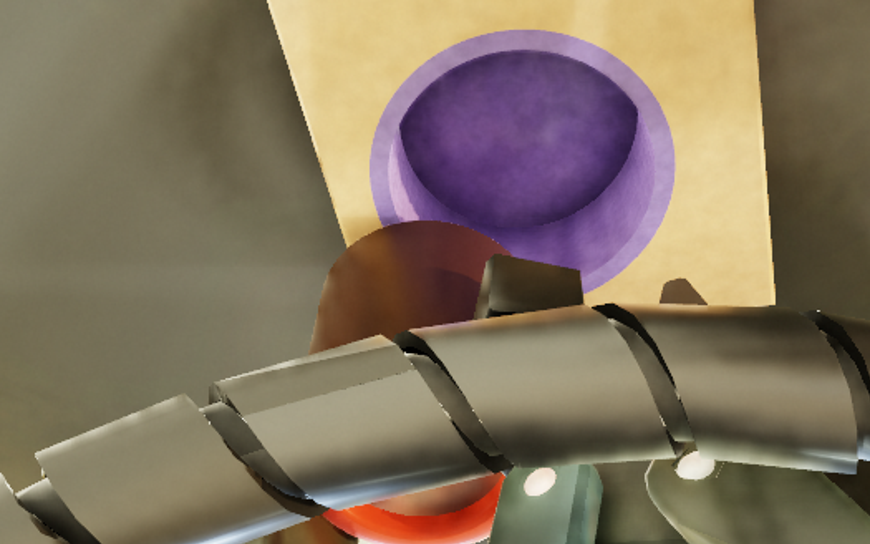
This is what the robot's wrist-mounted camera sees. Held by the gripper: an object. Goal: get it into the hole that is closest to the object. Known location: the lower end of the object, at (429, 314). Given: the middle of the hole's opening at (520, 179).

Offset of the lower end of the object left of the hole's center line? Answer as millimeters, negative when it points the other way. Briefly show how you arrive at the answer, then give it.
Leading end at (429, 314), hole at (520, 179)
Gap along the axis ≈ 0.4 mm
Pushed straight in, it lands at (429, 313)
Its miss has a component of 87.2 px left
Scale that way ≈ 5.89 px/mm
Offset = 87.2 / 5.89 = 14.8 mm
So: 14.8
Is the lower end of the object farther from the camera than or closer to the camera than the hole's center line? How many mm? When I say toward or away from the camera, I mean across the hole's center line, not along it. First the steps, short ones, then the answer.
Leading end at (429, 314), hole at (520, 179)
Gap along the axis ≈ 0.4 mm
Pushed straight in, it lands at (429, 313)
Its miss has a component of 135.2 px farther from the camera
Scale that way ≈ 5.07 px/mm
Offset = 135.2 / 5.07 = 26.7 mm
So: farther, 26.7 mm
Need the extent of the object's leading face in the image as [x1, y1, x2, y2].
[321, 219, 538, 399]
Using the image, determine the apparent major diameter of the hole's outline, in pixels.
267 px
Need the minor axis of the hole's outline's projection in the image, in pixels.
241 px
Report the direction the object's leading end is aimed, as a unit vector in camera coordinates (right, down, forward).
[0.06, -0.55, 0.84]
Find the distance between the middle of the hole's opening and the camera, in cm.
16.8 cm
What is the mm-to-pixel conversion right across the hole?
6.2
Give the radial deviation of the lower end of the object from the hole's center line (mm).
30.5 mm
